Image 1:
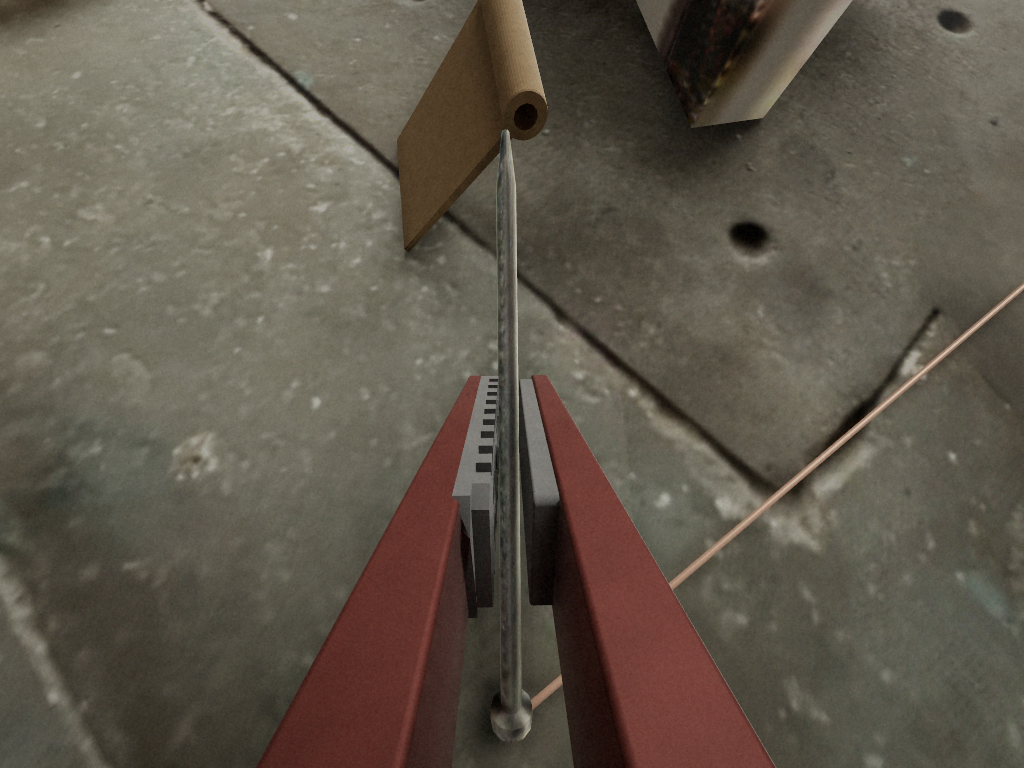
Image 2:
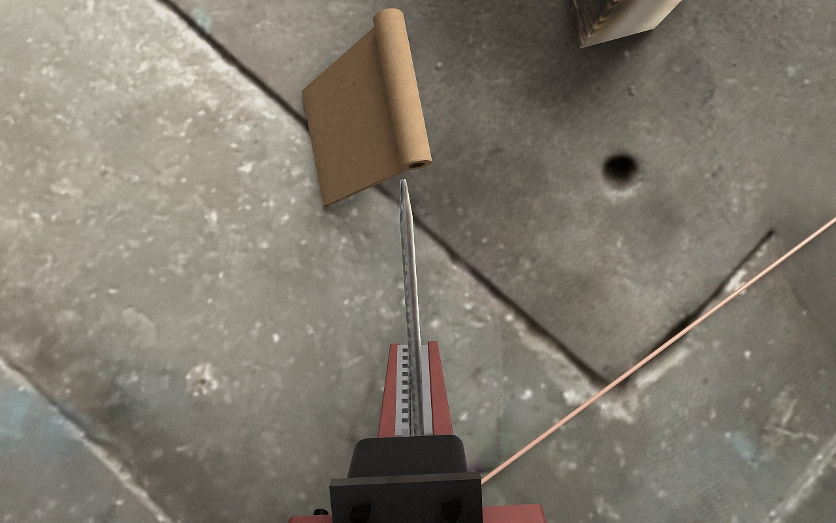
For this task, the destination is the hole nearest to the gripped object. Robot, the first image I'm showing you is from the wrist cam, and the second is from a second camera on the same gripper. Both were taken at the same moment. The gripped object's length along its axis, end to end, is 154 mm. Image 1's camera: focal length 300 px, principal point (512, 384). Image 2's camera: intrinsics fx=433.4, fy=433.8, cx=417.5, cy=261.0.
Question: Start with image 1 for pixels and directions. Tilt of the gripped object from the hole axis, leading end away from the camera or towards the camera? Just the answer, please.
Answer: Towards
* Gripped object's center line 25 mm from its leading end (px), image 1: (506, 229)
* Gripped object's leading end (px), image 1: (505, 132)
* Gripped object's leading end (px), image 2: (403, 179)
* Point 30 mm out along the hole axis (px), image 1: (545, 209)
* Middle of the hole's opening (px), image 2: (416, 165)
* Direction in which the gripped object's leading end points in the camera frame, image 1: [-0.01, -1.00, -0.01]
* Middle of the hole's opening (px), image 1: (525, 117)
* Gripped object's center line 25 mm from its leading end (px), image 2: (407, 244)
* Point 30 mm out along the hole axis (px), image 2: (431, 243)
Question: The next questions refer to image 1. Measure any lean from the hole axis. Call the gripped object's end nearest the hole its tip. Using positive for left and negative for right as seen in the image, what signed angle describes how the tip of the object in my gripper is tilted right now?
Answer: -10.6°
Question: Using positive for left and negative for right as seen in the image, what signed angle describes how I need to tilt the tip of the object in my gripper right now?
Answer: 10.6°
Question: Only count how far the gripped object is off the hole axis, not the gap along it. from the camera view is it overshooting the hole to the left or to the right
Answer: to the left
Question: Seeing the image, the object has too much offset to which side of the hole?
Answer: The left
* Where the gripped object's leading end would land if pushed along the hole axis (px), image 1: (503, 120)
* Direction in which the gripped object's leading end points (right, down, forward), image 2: [-0.06, -0.97, -0.22]
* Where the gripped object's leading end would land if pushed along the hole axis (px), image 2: (401, 168)
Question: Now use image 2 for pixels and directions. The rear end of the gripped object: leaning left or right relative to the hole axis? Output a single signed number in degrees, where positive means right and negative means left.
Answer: -7.5
